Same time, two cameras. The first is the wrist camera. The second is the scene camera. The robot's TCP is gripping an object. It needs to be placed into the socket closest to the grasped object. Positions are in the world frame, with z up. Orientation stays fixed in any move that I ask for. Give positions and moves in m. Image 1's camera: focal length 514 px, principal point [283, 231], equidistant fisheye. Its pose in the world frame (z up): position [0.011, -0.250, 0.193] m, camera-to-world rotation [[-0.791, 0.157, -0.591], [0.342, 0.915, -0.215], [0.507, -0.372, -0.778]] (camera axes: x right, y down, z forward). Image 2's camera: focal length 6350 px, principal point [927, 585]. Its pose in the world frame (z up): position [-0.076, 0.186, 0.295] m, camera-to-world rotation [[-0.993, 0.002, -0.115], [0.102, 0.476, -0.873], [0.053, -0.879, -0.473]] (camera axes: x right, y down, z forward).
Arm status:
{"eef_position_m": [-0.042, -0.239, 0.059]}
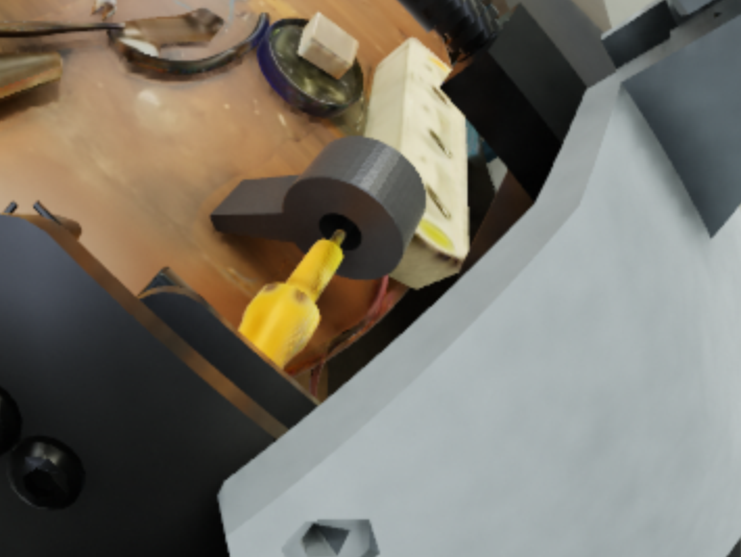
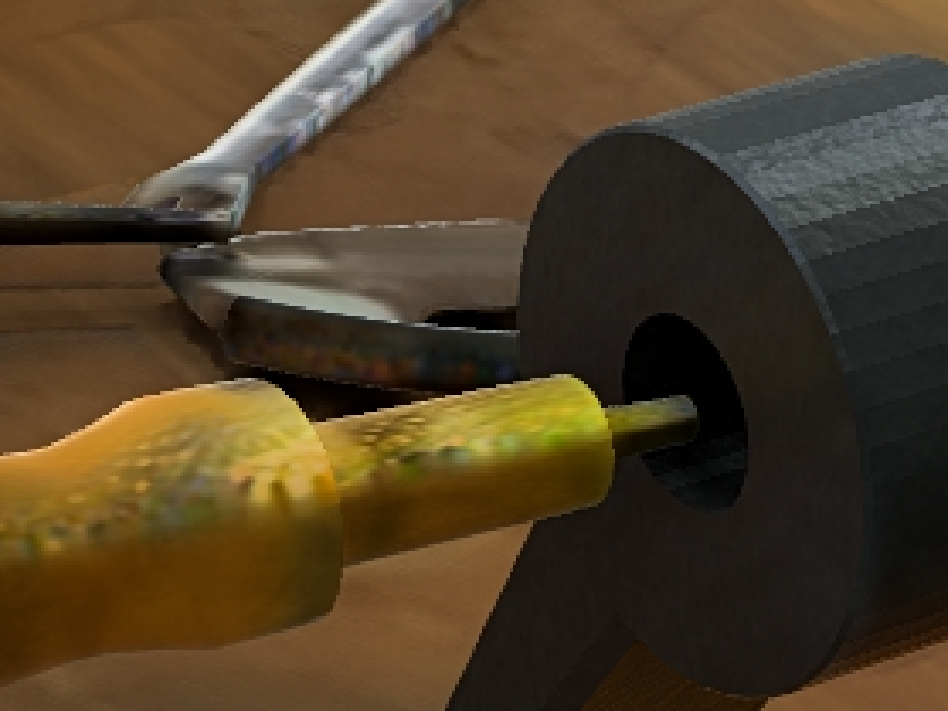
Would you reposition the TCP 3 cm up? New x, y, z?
[-0.042, -0.239, 0.089]
